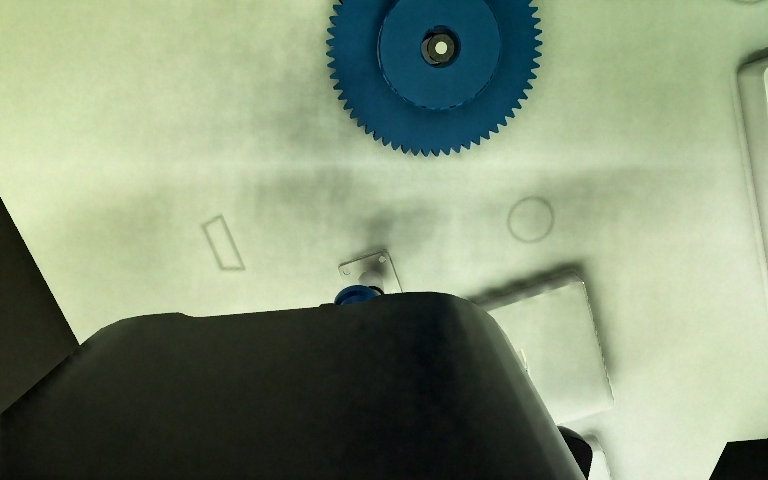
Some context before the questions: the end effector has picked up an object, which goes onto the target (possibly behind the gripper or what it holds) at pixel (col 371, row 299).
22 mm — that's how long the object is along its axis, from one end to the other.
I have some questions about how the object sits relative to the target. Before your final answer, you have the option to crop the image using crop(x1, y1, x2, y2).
crop(300, 250, 410, 360)
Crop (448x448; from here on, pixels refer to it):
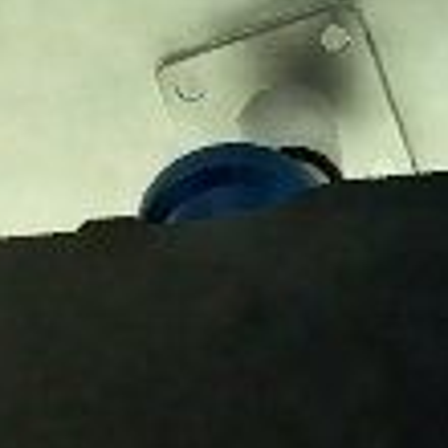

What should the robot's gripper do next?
Tilt the object's rear end 6.7 degrees closer to the camera, pivoting on its leading end. Move the object 4.4 mm right. Then guide it straight on.
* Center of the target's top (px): (292, 200)
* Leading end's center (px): (235, 227)
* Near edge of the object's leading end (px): (230, 138)
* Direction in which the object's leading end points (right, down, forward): [-0.03, -0.38, 0.92]
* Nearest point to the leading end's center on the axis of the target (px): (294, 224)
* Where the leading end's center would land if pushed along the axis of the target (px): (235, 203)
